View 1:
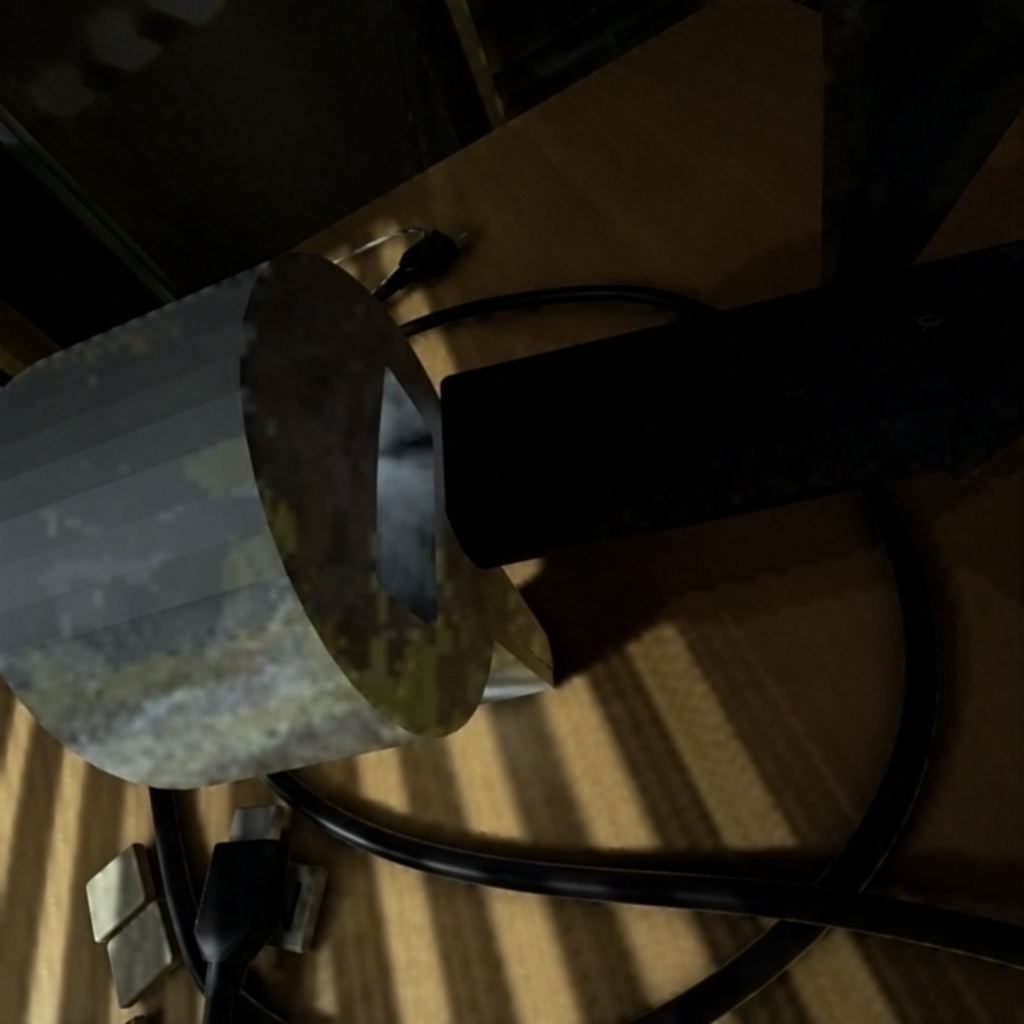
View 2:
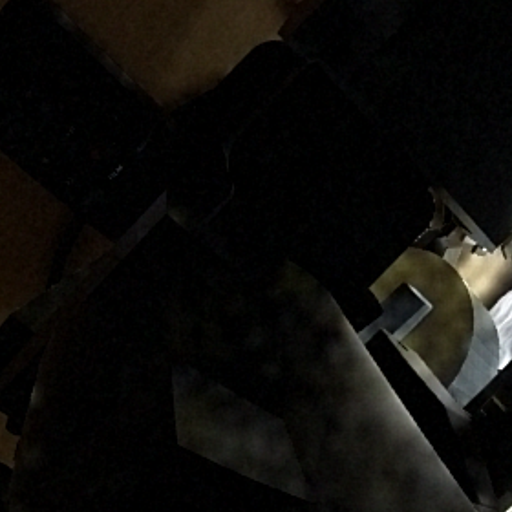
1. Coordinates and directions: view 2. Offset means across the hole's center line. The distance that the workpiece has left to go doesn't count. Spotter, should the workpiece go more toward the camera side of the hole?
Yes

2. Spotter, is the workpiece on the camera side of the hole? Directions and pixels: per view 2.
No

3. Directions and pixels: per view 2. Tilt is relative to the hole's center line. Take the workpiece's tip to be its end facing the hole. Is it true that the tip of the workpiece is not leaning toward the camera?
No

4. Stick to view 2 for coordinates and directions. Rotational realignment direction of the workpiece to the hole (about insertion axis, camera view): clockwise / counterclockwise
counterclockwise

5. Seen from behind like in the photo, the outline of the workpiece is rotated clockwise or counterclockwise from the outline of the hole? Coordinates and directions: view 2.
clockwise

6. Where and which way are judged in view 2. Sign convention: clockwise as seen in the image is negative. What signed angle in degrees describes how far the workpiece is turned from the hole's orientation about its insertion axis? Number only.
-9

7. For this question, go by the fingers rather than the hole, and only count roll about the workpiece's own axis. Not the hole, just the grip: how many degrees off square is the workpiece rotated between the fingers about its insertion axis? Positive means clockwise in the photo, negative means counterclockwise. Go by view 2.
9°

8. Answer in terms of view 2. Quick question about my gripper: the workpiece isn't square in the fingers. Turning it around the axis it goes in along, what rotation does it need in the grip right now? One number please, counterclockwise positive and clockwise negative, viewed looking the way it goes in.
9°

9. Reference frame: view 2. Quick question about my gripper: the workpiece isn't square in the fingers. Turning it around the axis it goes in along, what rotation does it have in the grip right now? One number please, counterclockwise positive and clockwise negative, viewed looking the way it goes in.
-9°

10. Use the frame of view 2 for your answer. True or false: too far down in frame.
True
